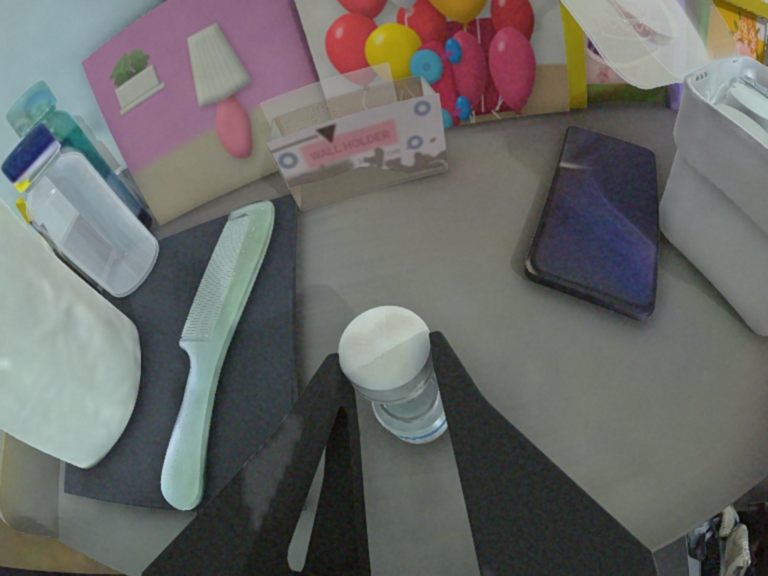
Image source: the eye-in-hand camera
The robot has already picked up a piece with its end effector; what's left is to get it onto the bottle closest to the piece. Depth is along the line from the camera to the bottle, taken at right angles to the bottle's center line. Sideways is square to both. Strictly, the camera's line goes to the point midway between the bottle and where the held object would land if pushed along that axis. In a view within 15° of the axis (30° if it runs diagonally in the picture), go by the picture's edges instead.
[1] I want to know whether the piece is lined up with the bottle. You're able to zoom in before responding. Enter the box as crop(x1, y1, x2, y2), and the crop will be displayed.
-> crop(320, 310, 490, 480)
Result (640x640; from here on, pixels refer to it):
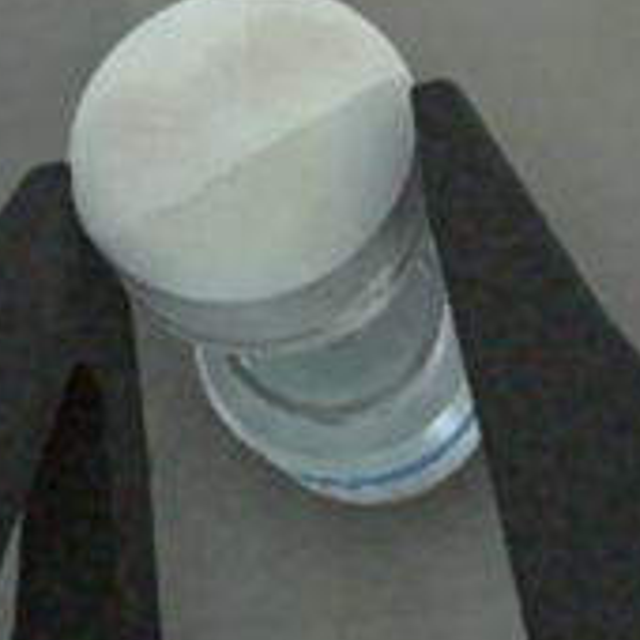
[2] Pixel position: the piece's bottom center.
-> (269, 196)
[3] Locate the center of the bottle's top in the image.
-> (328, 304)
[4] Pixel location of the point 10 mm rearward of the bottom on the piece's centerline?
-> (242, 144)
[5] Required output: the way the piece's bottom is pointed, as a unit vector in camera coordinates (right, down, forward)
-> [0.22, 0.58, 0.79]
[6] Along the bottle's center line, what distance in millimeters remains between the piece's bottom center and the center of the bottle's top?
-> 14.4 mm
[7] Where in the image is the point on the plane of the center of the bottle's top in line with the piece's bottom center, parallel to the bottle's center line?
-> (298, 248)
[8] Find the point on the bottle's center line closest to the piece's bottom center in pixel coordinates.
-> (301, 259)
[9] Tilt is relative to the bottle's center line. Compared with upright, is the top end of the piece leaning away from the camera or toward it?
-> away
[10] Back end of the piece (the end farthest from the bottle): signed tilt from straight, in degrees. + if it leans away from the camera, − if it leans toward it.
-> 4°
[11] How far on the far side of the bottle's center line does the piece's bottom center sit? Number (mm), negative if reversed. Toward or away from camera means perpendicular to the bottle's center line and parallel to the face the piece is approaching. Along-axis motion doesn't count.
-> 6.2
